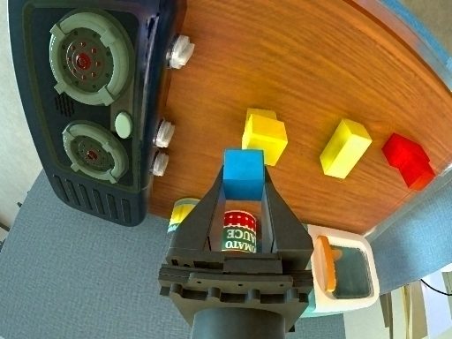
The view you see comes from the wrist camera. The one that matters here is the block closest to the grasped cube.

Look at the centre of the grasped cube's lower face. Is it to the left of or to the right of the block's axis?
Left
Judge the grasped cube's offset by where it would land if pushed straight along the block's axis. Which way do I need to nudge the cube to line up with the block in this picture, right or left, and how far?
Right, 16.2 mm
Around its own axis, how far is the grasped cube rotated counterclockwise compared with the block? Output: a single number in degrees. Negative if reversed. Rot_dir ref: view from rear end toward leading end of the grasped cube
+15.4
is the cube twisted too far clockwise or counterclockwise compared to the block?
counterclockwise
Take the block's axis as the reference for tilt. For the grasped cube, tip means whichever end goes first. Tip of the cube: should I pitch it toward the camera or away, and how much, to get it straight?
Away, 5.9°
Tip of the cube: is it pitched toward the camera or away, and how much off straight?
Toward, 5.9°
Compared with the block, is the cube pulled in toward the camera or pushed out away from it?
Pushed out
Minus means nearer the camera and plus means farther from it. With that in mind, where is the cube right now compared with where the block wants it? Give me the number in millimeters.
+4.9 mm
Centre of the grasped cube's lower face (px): [244, 160]
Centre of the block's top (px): [264, 150]
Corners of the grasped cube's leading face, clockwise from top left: [225, 148], [263, 149], [261, 172], [226, 171]
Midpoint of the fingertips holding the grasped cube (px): [245, 171]
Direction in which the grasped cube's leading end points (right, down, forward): [0.08, -0.79, 0.61]
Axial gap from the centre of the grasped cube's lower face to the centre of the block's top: 6.7 mm
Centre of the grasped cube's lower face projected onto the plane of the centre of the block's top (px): [244, 155]
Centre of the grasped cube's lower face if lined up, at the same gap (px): [264, 156]
